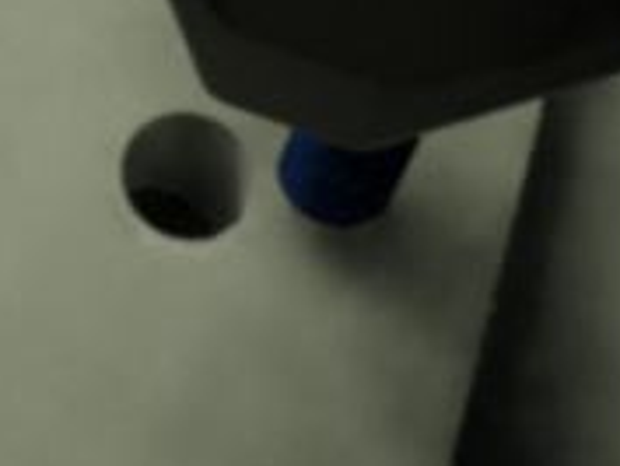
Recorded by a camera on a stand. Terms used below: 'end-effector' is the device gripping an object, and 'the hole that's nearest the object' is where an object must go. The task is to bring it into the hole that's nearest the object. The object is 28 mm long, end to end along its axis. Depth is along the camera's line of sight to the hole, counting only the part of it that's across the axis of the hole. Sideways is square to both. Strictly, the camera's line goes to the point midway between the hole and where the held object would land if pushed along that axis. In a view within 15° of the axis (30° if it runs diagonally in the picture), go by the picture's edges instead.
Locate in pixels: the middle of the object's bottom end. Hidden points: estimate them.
(335, 176)
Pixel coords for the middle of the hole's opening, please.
(189, 175)
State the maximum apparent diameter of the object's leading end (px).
119
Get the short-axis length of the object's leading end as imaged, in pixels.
101
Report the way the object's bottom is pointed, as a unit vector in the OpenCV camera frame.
[-0.24, 0.38, 0.90]
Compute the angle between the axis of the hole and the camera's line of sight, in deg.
24
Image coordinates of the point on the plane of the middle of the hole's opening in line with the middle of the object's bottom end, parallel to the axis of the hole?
(327, 190)
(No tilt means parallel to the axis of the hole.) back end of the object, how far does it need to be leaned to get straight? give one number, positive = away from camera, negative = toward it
-7°
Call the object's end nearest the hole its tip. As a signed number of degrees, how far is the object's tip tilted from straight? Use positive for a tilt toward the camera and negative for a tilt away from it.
+7°
